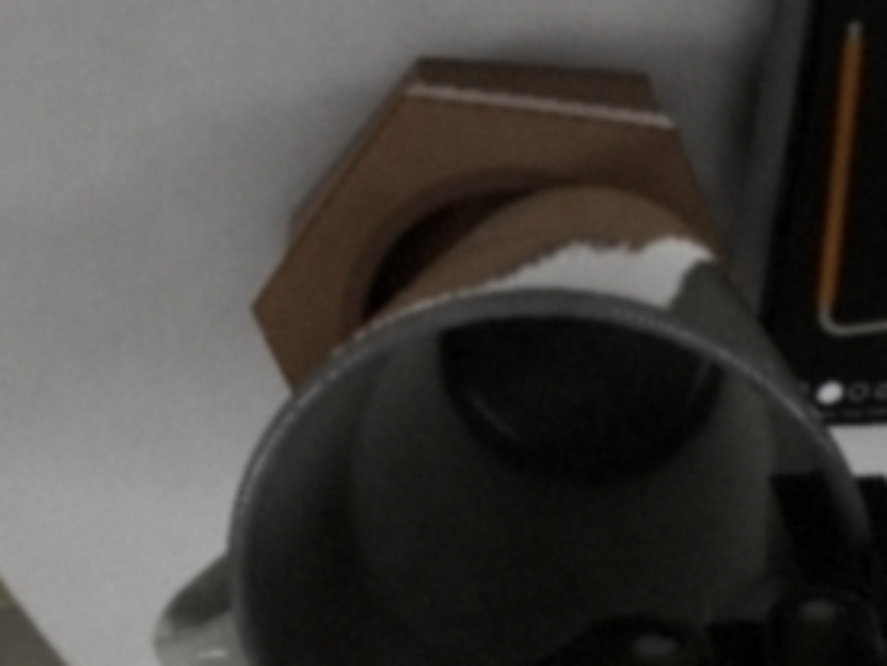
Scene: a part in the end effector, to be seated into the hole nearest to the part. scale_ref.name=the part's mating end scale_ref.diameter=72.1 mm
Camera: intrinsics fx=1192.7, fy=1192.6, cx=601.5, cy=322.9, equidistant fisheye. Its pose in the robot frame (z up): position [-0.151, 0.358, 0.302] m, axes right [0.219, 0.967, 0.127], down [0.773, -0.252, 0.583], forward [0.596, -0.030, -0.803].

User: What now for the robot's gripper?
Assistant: Swing the part's rear end 4° right, pivoting on its leading end. Shift the part 17.1 mm left and 5.1 mm farther from the camera. Then push it straight in.
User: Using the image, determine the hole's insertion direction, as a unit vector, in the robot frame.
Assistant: [0.36, 0.00, -0.93]
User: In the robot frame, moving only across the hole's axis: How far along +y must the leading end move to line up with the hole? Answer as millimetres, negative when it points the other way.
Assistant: -17.9
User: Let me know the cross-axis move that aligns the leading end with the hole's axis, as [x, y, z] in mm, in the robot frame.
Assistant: [0.1, -17.9, 0.0]
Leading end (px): [583, 338]
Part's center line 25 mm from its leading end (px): [579, 371]
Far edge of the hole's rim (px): [509, 481]
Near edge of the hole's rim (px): [512, 189]
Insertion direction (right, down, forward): [-0.04, -0.27, 0.96]
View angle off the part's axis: 16°
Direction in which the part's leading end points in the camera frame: [0.02, -0.26, 0.96]
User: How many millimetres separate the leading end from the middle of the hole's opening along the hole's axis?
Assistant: Can't tell exactly at this size: roughly 0 to 20 mm. A closer look would settle it.
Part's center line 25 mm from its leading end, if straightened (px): [587, 372]
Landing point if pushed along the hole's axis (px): [582, 321]
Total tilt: 4°
